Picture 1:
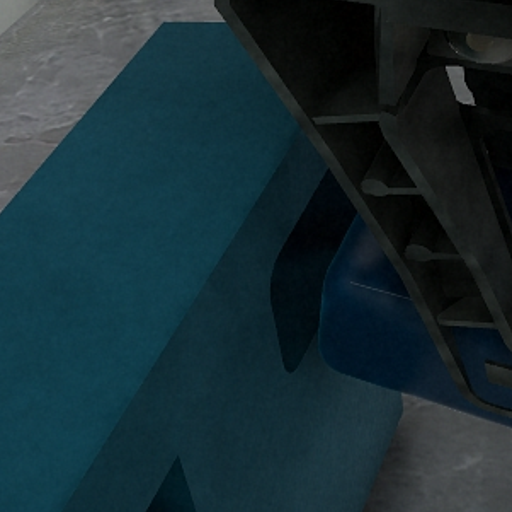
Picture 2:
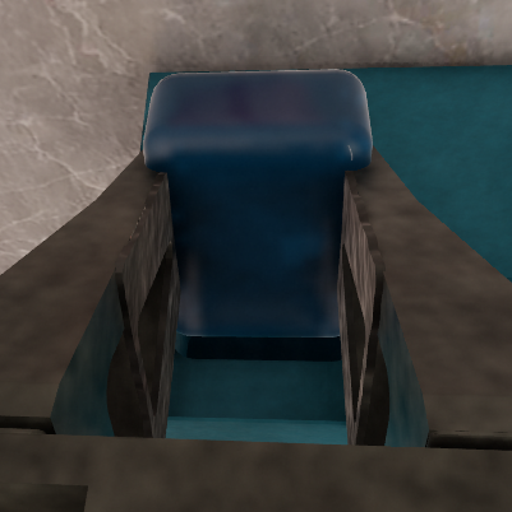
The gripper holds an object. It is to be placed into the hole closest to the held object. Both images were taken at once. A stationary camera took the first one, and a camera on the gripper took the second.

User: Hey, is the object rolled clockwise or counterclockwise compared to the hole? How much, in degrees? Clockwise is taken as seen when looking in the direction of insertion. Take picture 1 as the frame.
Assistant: 0 degrees

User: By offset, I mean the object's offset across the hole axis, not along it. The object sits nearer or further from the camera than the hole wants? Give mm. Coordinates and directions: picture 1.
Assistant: Nearer, 0.8 mm.

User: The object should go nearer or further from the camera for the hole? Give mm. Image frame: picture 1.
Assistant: Further, 0.8 mm.

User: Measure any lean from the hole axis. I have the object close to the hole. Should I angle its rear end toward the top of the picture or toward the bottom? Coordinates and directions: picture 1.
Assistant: Top

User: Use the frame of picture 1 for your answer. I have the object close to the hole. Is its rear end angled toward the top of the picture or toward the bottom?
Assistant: Bottom

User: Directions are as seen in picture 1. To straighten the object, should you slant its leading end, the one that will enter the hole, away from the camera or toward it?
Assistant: away

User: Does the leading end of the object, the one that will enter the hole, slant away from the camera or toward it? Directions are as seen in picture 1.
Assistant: toward
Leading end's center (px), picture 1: [351, 249]
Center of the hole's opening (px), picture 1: [320, 254]
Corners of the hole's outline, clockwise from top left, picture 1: [351, 128], [364, 237], [287, 387], [265, 276]
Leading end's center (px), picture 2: [260, 304]
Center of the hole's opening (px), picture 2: [263, 309]
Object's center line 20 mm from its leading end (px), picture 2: [259, 231]
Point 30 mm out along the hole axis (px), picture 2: [261, 224]
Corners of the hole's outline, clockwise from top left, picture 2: [176, 261], [352, 262], [358, 362], [169, 358]
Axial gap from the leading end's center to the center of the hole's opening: 5.0 mm
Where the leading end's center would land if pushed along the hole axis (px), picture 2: [261, 316]
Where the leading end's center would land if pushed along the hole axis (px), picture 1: [319, 245]
